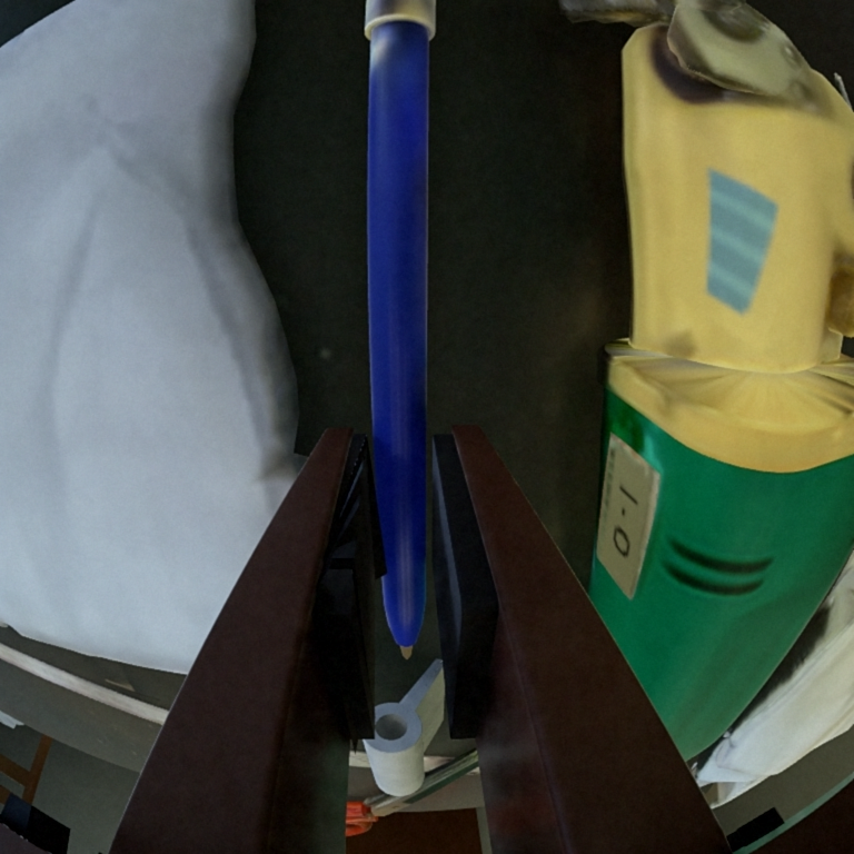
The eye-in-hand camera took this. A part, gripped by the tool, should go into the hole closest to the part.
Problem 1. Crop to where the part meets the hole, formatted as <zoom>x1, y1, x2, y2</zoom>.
<zoom>310, 590, 500, 780</zoom>
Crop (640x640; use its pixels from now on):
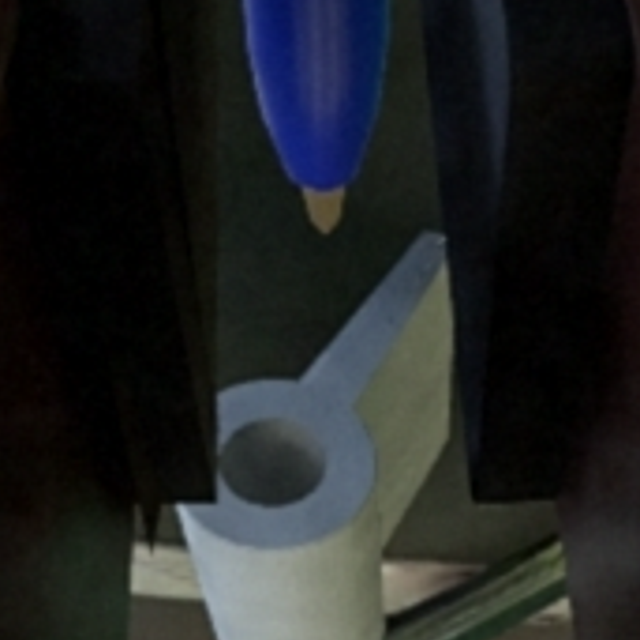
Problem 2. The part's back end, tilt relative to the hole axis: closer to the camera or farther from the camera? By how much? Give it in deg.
0°
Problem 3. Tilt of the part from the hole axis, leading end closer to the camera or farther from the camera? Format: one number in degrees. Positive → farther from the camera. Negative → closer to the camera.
0
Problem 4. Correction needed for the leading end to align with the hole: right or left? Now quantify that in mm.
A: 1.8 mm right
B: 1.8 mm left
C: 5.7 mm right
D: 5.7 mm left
D
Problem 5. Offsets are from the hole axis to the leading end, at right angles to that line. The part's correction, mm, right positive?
-5.7 mm
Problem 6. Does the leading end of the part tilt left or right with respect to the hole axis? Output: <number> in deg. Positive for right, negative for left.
-1
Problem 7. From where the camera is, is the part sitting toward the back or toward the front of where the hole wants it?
back
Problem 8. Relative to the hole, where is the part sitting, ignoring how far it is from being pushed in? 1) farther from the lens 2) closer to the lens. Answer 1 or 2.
1
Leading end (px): (325, 234)
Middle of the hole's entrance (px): (272, 462)
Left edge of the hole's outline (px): (218, 465)
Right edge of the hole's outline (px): (327, 457)
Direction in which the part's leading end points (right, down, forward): [0.00, 0.93, 0.38]
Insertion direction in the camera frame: [0.01, 0.93, 0.38]
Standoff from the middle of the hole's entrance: 31.2 mm
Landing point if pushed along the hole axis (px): (341, 444)
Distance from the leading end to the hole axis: 5.9 mm
